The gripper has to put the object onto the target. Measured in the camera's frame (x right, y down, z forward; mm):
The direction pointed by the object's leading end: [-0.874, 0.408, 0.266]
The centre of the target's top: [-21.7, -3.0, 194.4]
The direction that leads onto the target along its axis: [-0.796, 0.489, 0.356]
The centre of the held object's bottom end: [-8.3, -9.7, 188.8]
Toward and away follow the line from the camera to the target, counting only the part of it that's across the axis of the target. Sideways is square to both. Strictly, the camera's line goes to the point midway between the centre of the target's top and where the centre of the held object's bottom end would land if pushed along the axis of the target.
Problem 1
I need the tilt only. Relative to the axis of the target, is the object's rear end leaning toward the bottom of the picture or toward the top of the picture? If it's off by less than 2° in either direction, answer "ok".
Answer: down

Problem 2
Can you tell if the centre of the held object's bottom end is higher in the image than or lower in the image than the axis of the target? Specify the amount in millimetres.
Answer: 1.3 mm lower

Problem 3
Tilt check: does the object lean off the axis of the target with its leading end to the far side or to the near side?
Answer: near side
